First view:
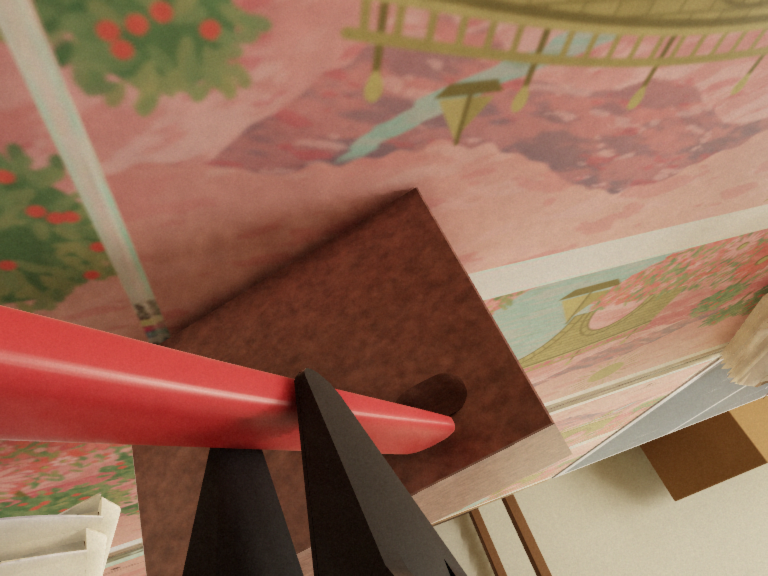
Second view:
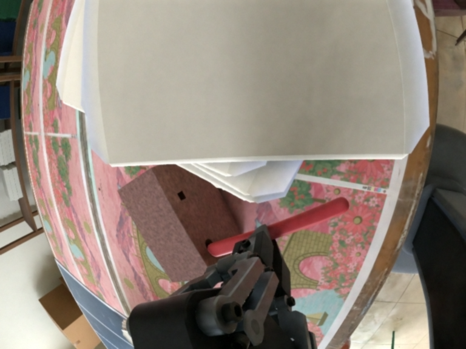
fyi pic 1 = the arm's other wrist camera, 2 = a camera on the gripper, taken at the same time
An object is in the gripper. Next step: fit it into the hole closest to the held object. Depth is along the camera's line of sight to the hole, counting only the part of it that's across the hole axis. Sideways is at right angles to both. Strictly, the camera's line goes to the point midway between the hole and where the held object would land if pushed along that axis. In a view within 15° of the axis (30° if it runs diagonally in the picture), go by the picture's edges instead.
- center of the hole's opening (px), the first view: (429, 402)
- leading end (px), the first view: (435, 436)
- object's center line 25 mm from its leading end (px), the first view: (392, 430)
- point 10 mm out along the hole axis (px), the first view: (416, 393)
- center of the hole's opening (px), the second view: (211, 247)
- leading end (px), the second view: (209, 251)
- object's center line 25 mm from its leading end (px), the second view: (229, 245)
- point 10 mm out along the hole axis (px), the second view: (219, 246)
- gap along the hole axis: 4.1 mm
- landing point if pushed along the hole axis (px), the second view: (206, 252)
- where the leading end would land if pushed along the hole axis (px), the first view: (440, 439)

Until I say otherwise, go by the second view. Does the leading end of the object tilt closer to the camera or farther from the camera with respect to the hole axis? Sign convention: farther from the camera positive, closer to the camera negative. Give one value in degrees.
5.3

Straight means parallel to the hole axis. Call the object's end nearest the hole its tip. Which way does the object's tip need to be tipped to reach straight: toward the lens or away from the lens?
Toward the lens, by 5.3°.

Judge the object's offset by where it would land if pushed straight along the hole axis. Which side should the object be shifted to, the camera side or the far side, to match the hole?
The far side, 9.0 mm.

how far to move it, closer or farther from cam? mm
farther, 9.0 mm

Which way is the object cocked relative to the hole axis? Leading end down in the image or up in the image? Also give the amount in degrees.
2.6° down
